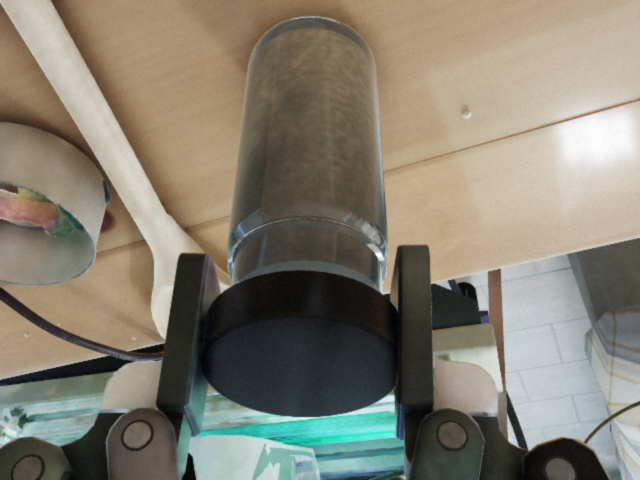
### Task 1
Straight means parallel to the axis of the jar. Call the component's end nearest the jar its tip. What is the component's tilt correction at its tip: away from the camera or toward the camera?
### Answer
The tip needs 3° toward the camera.

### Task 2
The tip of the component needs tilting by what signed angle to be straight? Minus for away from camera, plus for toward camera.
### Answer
+3°

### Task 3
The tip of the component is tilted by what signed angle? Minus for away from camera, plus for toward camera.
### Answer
-3°

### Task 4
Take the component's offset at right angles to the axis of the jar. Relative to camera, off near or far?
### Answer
Near
